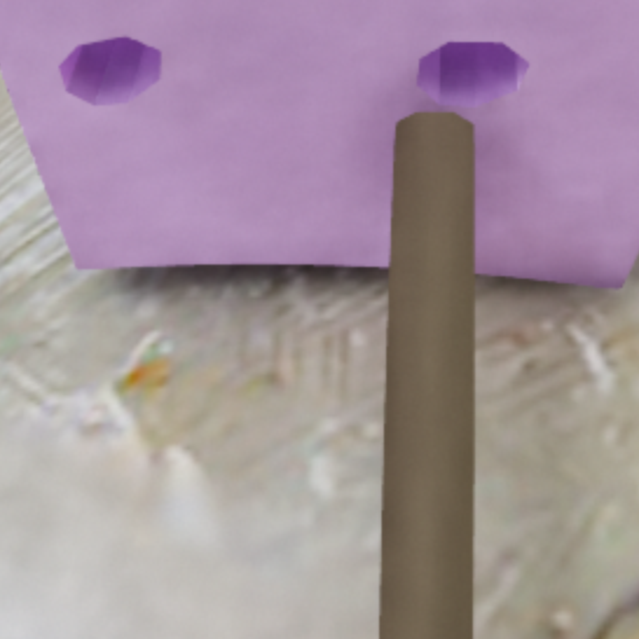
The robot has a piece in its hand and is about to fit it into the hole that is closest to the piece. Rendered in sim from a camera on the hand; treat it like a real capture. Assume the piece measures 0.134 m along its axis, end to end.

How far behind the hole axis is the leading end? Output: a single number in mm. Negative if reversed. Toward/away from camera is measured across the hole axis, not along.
0.1
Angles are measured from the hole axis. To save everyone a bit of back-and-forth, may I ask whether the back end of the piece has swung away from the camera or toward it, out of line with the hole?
Away
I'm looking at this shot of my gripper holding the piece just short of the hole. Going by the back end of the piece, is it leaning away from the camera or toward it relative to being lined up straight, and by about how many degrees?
Away from the camera, 4°
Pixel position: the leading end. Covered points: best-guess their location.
[433, 131]
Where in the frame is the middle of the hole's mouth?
[472, 74]
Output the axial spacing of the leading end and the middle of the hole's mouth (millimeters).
14.3 mm
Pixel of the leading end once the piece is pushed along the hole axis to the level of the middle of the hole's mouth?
[435, 74]
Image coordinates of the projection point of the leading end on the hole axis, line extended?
[472, 131]
